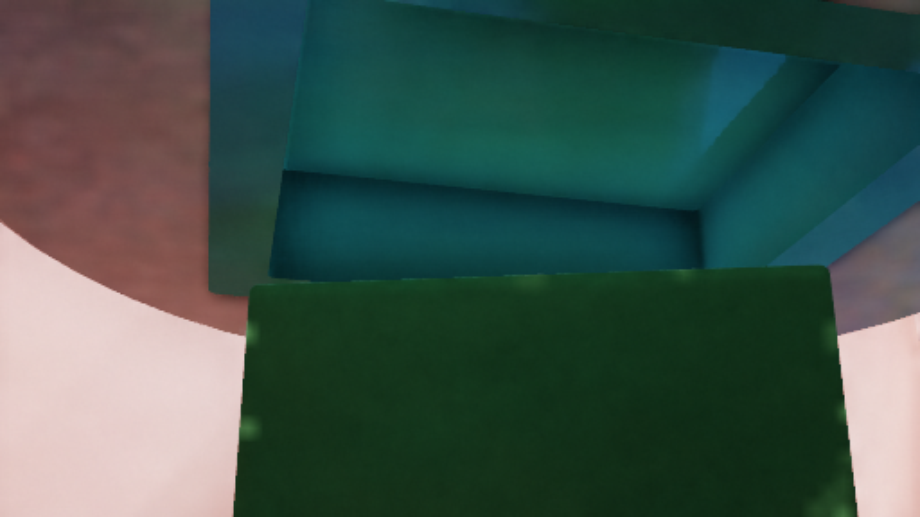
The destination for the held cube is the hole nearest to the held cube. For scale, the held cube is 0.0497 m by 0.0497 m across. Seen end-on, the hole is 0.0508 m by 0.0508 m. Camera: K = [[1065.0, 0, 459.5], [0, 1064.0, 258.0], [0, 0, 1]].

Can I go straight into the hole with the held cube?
No. Swing the held cube's tail end 3.7° to the near side, pivoting on its leading end. Turn it 19.5° clockwise, as seen from its tail end. Move the held cube 0.003 m right and 0.022 m to the near side. Then guide it straight in.
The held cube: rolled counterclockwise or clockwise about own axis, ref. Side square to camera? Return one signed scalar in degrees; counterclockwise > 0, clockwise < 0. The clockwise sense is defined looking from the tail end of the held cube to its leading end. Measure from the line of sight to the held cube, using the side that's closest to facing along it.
2.5
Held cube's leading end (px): (544, 345)
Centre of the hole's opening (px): (564, 198)
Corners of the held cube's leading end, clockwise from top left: (247, 281), (831, 261), (751, 389), (364, 398)
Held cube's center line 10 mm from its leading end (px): (546, 438)
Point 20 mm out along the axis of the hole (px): (573, 413)
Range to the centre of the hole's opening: 9.7 cm
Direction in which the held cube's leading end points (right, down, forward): [0.00, -0.94, 0.33]
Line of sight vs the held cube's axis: 75.4°
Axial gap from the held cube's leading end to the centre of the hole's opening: 0.007 m
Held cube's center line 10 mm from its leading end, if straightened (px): (547, 437)
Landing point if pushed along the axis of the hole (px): (542, 286)
